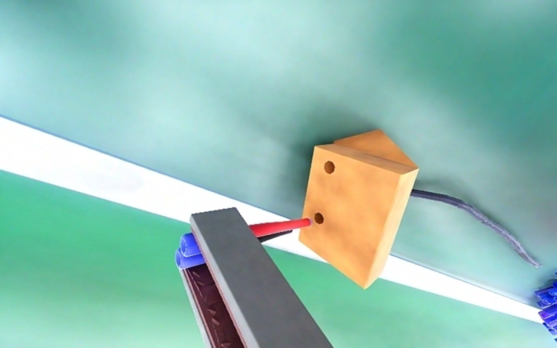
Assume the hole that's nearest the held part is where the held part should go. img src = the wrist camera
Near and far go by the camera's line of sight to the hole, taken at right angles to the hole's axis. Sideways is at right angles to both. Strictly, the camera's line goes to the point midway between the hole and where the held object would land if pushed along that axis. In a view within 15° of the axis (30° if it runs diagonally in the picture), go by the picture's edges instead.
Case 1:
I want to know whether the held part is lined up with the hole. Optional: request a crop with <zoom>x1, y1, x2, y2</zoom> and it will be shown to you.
<zoom>260, 170, 360, 270</zoom>
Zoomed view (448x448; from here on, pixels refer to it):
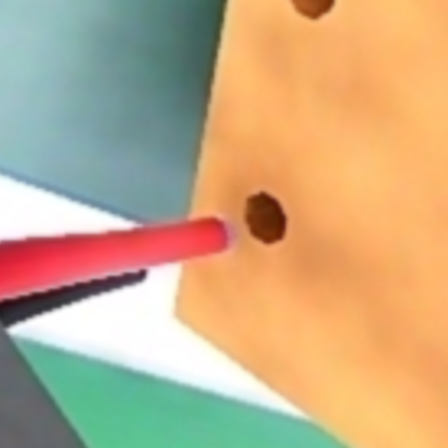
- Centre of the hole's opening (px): (264, 218)
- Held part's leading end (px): (229, 232)
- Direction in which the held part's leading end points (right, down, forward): [0.75, -0.01, 0.67]
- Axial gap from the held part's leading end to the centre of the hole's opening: 2 mm
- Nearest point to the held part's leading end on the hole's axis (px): (257, 221)
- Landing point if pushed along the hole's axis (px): (236, 229)
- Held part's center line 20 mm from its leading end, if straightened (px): (125, 277)
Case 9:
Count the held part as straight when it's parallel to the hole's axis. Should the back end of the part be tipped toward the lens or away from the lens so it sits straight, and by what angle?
Away from the lens, 4°
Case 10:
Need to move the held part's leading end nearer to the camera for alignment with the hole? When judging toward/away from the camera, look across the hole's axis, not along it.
Yes
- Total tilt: 8°
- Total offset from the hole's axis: 6 mm
